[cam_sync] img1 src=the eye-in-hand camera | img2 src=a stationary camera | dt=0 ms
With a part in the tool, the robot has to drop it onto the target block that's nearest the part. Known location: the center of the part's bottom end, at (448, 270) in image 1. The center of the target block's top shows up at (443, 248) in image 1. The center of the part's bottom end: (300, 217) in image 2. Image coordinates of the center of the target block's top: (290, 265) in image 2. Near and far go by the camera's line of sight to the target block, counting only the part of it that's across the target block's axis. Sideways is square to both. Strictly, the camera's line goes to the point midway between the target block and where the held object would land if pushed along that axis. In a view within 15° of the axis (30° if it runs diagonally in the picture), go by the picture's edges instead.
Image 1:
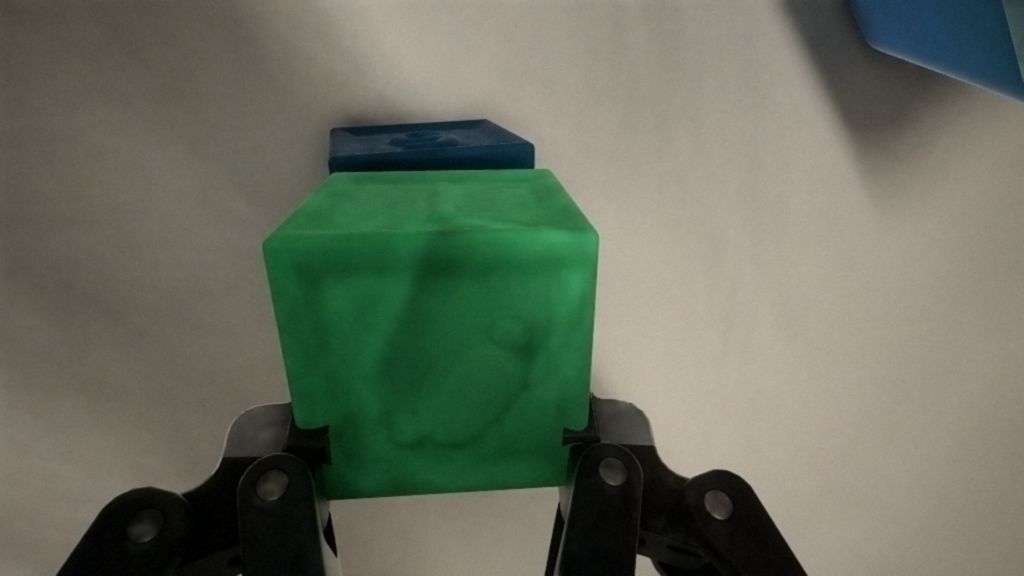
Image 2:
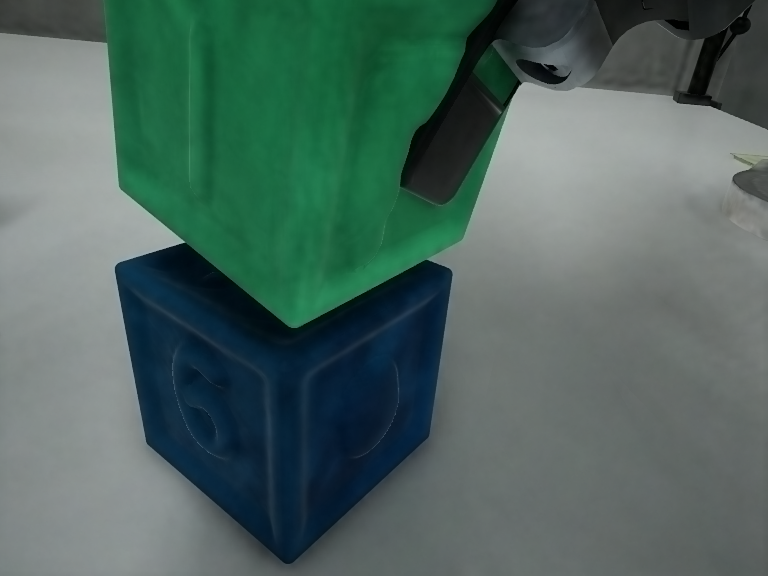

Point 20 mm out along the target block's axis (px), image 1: (456, 275)
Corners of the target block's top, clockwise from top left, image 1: (326, 157), (536, 143), (535, 320), (355, 347)
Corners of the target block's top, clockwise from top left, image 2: (110, 262), (294, 205), (456, 267), (284, 367)
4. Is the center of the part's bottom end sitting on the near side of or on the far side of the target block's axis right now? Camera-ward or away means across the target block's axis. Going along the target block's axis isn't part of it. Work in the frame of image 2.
Far side
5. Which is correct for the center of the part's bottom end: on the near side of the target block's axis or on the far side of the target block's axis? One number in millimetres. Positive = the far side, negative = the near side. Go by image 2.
1
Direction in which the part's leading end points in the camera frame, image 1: [-0.08, -0.40, 0.91]
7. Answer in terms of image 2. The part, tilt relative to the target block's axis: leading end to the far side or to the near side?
Far side
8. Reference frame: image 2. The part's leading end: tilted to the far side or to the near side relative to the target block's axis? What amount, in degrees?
Far side, 9°
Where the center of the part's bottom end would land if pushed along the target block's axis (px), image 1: (441, 256)
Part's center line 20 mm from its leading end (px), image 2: (313, 132)
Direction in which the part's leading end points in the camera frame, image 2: [-0.22, 0.78, 0.58]
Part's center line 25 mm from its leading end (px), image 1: (445, 311)
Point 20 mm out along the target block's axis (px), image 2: (290, 179)
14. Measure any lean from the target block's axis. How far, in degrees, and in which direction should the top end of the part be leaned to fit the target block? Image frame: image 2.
7° to the left
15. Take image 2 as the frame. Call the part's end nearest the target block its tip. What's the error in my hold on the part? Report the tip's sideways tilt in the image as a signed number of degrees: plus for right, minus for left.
-7°
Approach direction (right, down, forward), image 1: [-0.28, -0.40, 0.87]
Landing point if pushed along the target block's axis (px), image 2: (300, 262)
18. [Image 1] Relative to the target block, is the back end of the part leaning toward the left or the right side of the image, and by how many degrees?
Toward the left side, 10 degrees
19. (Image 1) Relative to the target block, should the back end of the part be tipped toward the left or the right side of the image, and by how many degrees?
Toward the right side, 10 degrees
